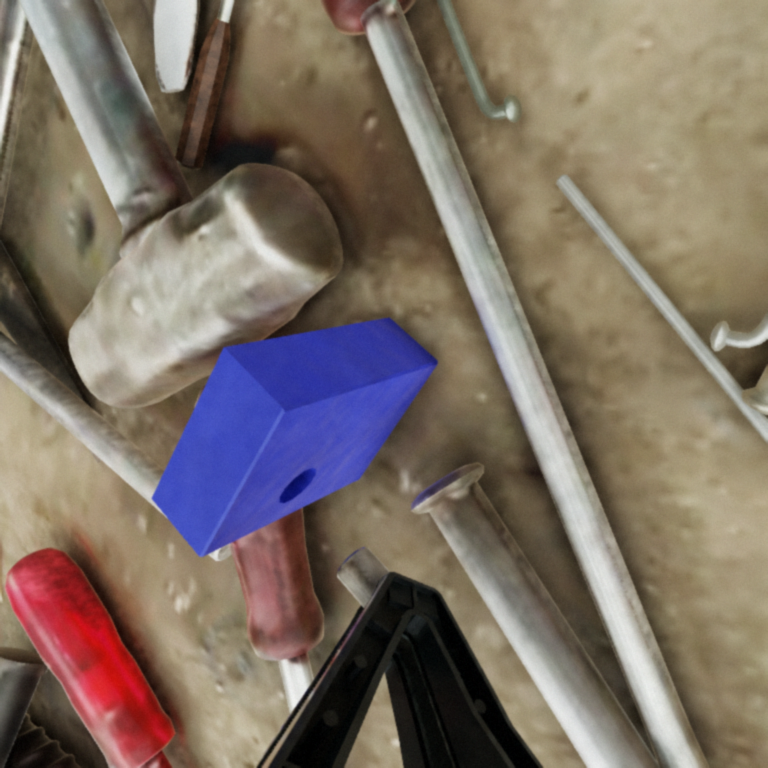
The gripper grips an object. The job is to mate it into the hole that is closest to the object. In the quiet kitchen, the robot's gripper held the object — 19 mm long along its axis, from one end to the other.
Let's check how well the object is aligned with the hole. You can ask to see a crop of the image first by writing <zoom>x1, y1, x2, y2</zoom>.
<zoom>200, 420, 420, 640</zoom>
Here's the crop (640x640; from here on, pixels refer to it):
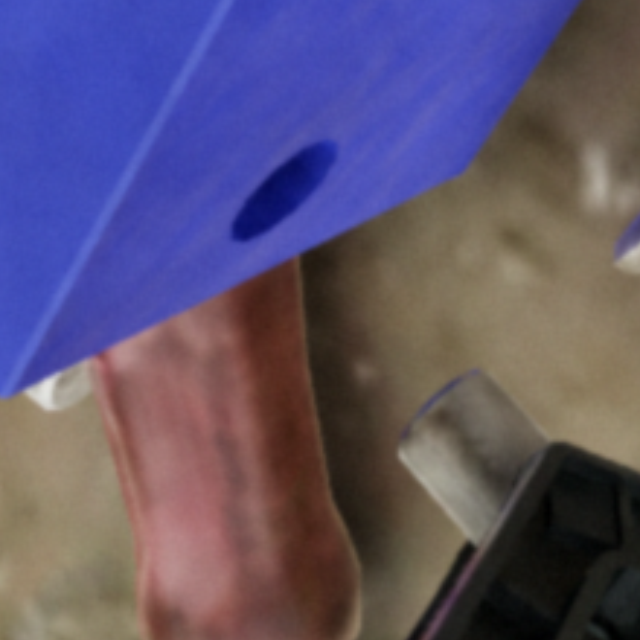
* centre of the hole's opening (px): [285, 191]
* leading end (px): [440, 408]
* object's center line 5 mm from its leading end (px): [480, 453]
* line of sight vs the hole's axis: 72 deg
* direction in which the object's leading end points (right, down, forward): [-0.66, -0.64, 0.39]
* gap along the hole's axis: 2.2 cm
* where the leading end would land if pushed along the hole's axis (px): [267, 220]

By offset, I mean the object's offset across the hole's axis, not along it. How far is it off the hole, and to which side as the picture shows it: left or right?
3 mm to the left

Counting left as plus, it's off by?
3 mm

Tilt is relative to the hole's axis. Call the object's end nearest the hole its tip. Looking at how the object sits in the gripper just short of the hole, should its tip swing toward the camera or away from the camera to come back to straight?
Its tip should swing 4° toward the camera.

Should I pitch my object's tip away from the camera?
No.
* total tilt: 4 deg
